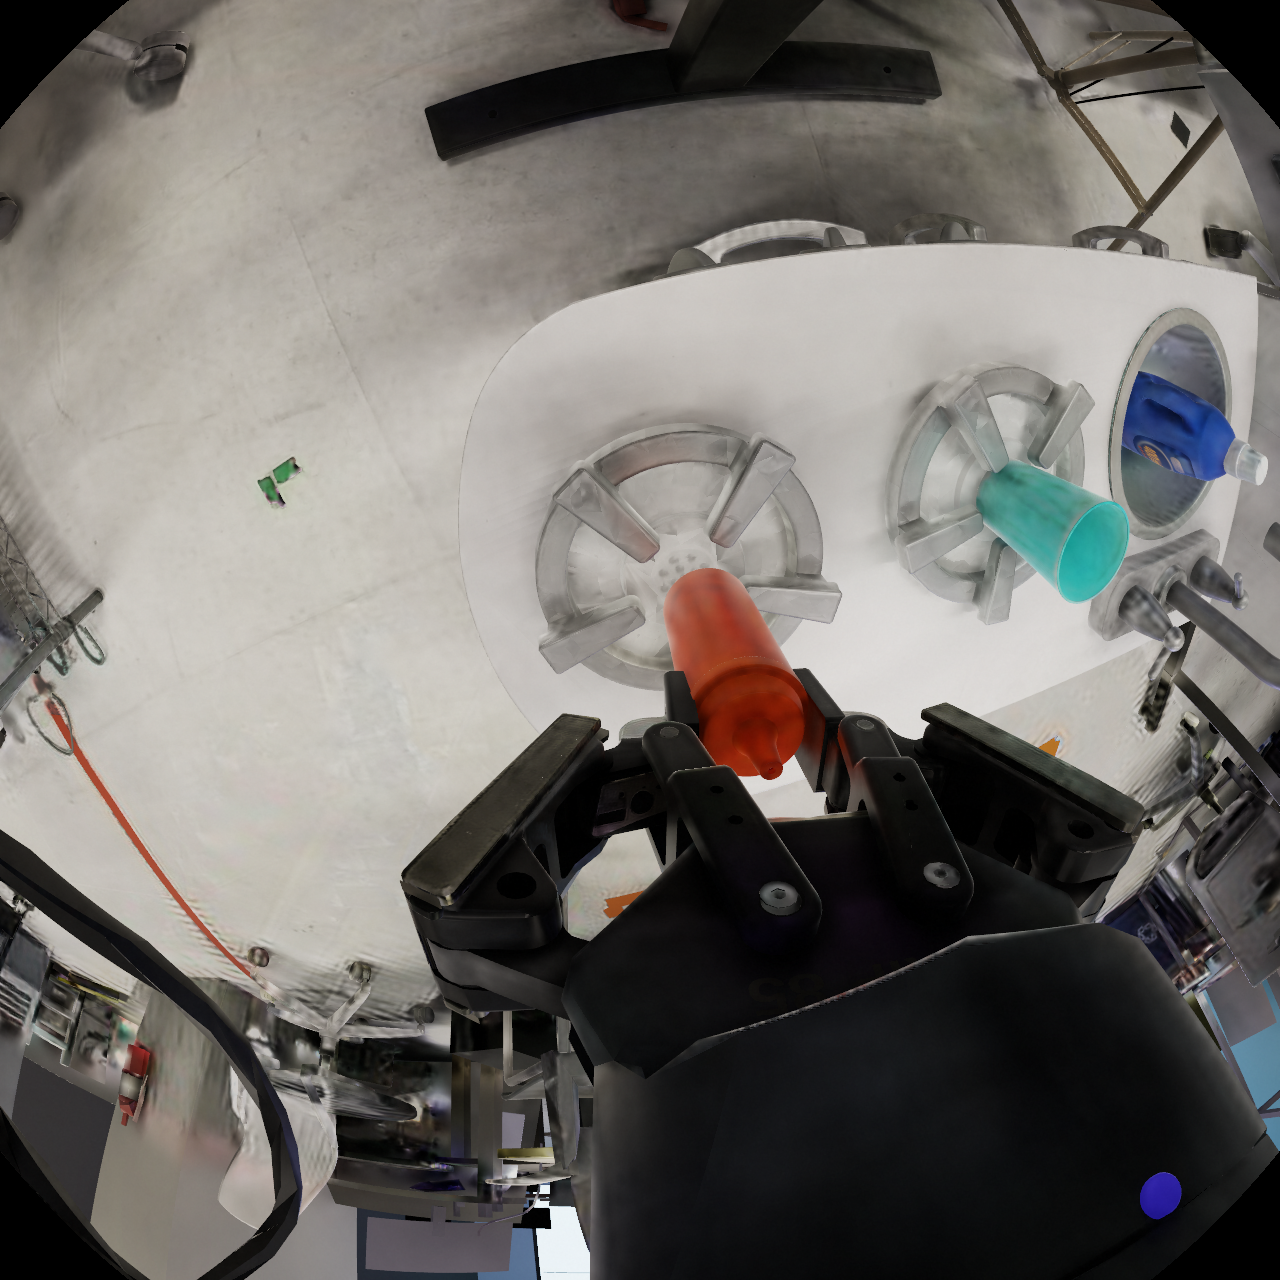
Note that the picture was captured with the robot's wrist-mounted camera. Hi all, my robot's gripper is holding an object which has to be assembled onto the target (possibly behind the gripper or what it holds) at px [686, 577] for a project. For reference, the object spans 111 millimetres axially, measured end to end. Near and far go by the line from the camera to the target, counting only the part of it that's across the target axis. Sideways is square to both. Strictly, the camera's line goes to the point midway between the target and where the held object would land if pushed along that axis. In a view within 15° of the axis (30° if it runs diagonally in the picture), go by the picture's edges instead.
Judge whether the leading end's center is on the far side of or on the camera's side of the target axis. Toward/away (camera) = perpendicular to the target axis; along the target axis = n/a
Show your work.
Leading end at x=706, y=609, target at x=686, y=577
Gap along the axis ≈ 23.7 mm
Pushed straight on, it lands at x=695, y=581
Its miss has a component of 7.6 px away from the camera
Scale that way ≈ 1.96 px/mm
Offset = 7.6 / 1.96 = 3.9 mm
=> far side

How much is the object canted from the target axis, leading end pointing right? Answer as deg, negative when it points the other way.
0

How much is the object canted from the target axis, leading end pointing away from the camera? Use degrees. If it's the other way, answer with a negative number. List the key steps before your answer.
Leading end at x=706, y=609
50 mm back along its center line: x=727, y=659
If it were straight, that would be at x=738, y=685
The difference has a component of 25.4 px towards the camera
At about 2.29 px/mm, that's 25.4 / 2.29 = 11.1 mm
Its back end leans asin(11.1 / 50) = 13° that way, so its leading end points away from the camera
=> 13
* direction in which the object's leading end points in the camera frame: [-0.03, -0.38, 0.93]
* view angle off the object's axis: 21 degrees
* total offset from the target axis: 4.9 mm
